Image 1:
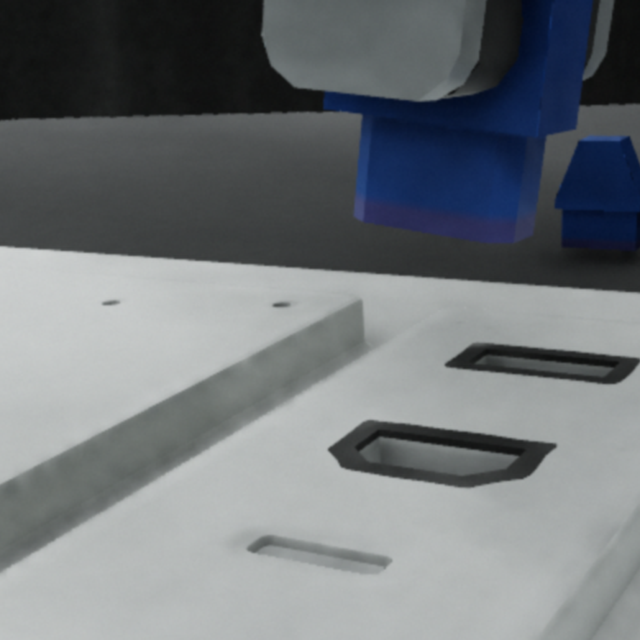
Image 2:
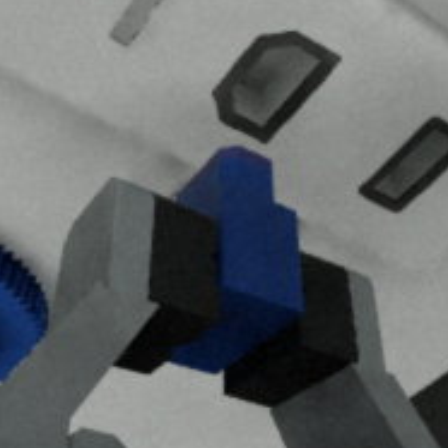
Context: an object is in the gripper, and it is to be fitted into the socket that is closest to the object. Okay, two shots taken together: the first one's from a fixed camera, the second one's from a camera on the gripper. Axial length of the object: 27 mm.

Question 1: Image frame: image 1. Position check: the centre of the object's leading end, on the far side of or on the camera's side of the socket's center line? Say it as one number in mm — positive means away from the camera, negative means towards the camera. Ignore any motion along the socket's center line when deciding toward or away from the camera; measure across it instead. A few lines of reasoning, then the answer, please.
Image 1: leading end at (438, 227), socket at (433, 453)
Image 2: leading end at (219, 181), socket at (269, 84)
Let g be the gap along the axis, d the offset away from image 1's camera, and s the offset to the right in image 1
s ≈ 1.1 mm
In image 1 it looks 22.1 mm out along the axis: 0.93 g + 0.36 d = 22.1
In image 2 it looks -9.2 mm across the axis (right is positive): 0.96 d - 0.29 s = -9.2
Solving: g = 27.3 mm, d = -9.3 mm
Answer: -9.3
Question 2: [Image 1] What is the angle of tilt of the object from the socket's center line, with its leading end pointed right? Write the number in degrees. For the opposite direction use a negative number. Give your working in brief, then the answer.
Leading end at (438, 227)
10 mm back along its center line: (449, 123)
If it were straight, that would be at (436, 123)
The difference has a component of 13.2 px right
At about 10.52 px/mm, that's 13.2 / 10.52 = 1.3 mm
Its rear end leans asin(1.3 / 10) = 7° that way, so its leading end points left
Answer: -7
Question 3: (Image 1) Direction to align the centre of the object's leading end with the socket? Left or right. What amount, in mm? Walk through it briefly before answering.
Leading end at (438, 227), socket at (433, 453)
Gap along the axis ≈ 27.2 mm
Pushed straight in, it lands at (443, 484)
Its miss has a component of 10.1 px right
Scale that way ≈ 9.26 px/mm
Offset = 10.1 / 9.26 = 1.1 mm
Answer: 1.1 mm left
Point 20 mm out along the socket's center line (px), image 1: (429, 278)
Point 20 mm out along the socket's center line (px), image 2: (277, 153)
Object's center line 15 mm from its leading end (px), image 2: (218, 262)
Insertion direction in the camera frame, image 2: [-0.05, -0.62, 0.78]
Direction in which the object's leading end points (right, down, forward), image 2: [-0.04, -0.71, 0.70]
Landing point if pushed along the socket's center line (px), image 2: (218, 82)
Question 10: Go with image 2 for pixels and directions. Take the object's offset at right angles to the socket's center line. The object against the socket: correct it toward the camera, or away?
away
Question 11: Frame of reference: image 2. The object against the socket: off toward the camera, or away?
toward the camera
